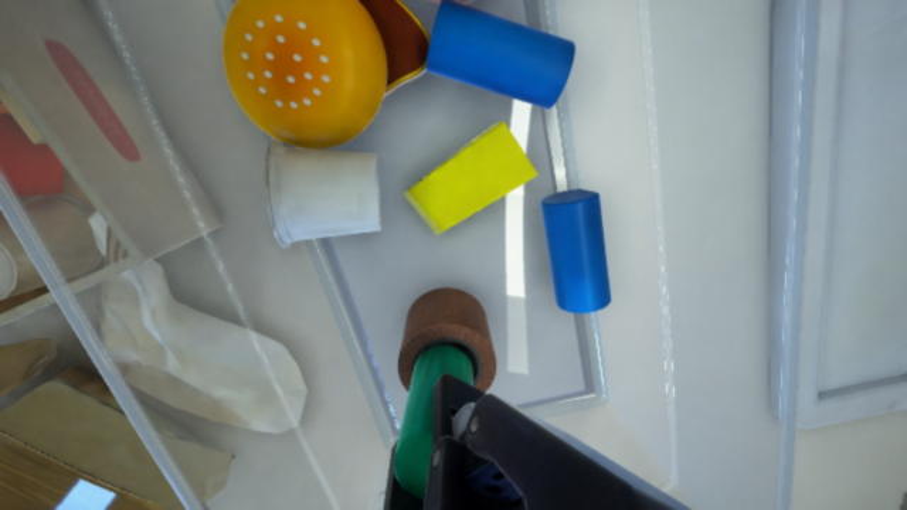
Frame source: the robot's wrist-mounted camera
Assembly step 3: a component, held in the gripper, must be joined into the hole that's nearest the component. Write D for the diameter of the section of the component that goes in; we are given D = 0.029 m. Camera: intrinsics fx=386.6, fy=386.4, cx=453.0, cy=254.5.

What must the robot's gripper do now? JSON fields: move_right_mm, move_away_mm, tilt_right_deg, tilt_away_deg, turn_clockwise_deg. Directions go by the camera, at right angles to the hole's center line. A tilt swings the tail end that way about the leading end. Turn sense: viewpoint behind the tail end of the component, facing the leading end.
{"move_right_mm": 2.0, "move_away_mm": 0.3, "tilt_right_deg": 3, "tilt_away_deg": 4, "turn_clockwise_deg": 0}
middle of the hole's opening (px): (447, 368)
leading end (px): (443, 371)
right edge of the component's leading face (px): (473, 372)
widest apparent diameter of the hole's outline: 62 px
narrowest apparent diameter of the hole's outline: 53 px
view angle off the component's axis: 31°
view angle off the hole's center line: 35°
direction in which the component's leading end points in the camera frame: [0.03, -0.24, 0.97]
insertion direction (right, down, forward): [-0.03, -0.31, 0.95]
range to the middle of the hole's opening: 19.9 cm
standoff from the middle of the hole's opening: 2.9 mm
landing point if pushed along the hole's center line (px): (443, 368)
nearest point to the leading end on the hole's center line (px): (447, 372)
